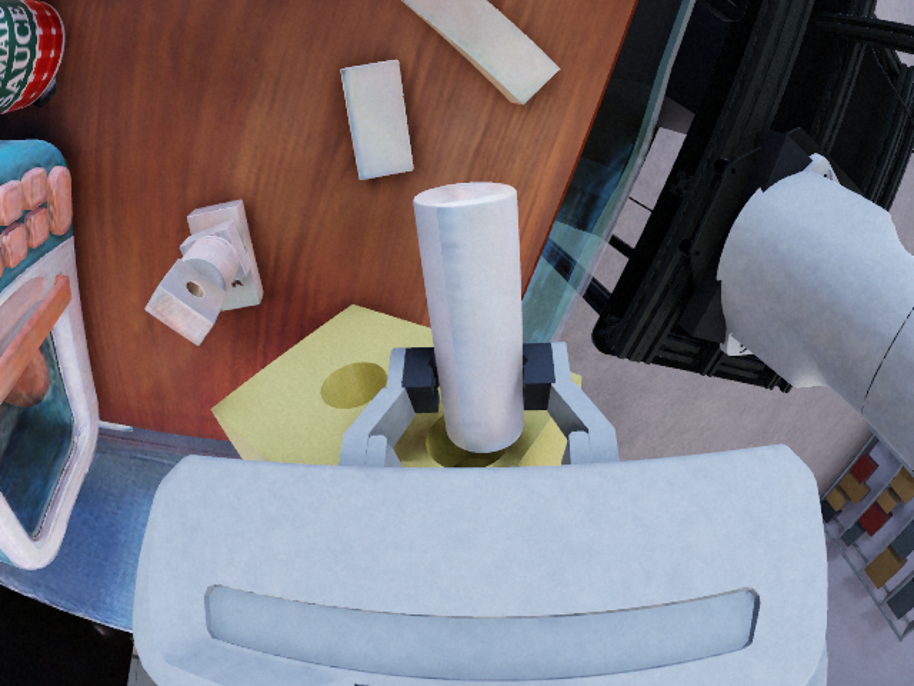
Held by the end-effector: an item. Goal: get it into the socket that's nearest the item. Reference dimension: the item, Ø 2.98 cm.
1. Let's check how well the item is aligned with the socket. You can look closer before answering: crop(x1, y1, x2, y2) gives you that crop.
crop(270, 100, 760, 590)
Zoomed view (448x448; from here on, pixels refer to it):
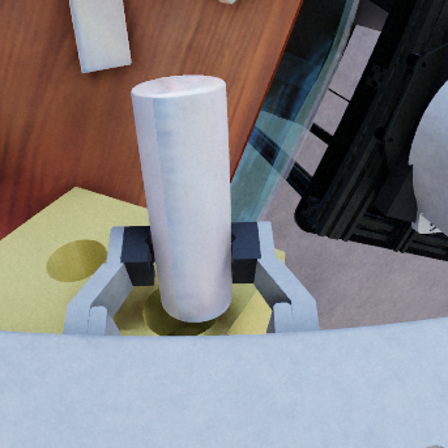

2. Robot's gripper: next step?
Swing the item's back end 2 degrees left and 4 degrees to the near side, pivoting on its leading end. Move the item 0.0071 m left. Then guide it straight in.

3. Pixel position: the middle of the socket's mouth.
x=181, y=308

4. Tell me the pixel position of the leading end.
x=196, y=297

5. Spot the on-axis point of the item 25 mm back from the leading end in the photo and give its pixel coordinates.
x=192, y=249

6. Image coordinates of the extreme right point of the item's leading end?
x=231, y=293

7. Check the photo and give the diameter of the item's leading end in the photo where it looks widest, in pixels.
71

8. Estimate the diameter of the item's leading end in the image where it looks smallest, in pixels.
48

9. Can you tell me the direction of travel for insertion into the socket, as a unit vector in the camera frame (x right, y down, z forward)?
[0.13, 0.80, 0.58]

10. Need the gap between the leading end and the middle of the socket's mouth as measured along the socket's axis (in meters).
0.0063

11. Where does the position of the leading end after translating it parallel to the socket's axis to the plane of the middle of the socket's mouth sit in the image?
x=197, y=307
